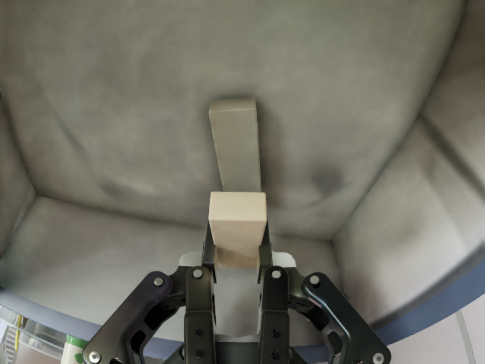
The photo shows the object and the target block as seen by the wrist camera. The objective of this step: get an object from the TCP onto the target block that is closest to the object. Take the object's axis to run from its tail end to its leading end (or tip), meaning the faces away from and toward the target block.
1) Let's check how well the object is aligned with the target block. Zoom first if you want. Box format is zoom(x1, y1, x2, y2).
zoom(90, 20, 390, 320)
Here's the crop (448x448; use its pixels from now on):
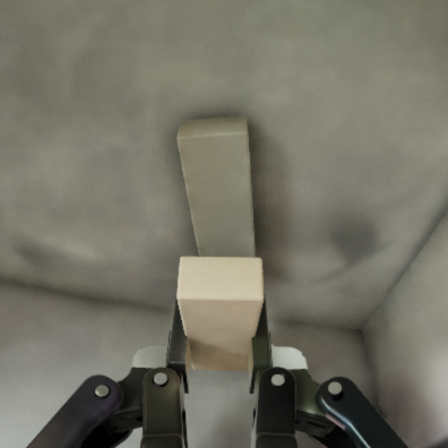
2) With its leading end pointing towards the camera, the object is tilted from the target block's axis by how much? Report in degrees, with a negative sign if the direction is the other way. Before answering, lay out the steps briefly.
If it were straight, the object would be seen about 53° from end-on
It's seen about 65° from end-on
Its tail end leans 65 - 53 = 12° away from the camera, so its leading end points towards the camera
Answer: +12
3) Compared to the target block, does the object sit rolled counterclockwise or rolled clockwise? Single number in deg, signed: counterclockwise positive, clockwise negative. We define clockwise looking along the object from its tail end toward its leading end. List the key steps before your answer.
Across its leading end, its midline runs from (188, 308) to (252, 309)
Matched to the target block, that would run from (188, 309) to (252, 307)
So it's rolled about 6° clockwise
Answer: -6
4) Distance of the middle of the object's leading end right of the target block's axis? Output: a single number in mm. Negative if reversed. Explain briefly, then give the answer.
Leading end at (220, 309), target block at (222, 218)
Gap along the axis ≈ 28.2 mm
Pushed straight on, it lands at (221, 257)
Its miss has a component of 0.1 px left
Scale that way ≈ 2.39 px/mm
Offset = 0.1 / 2.39 = 0.0 mm
Answer: 0.0
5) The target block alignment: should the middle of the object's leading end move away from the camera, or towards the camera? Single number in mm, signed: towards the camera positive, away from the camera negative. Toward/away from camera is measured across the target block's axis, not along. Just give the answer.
+22.1
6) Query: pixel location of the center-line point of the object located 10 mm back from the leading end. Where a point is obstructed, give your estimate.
(220, 333)
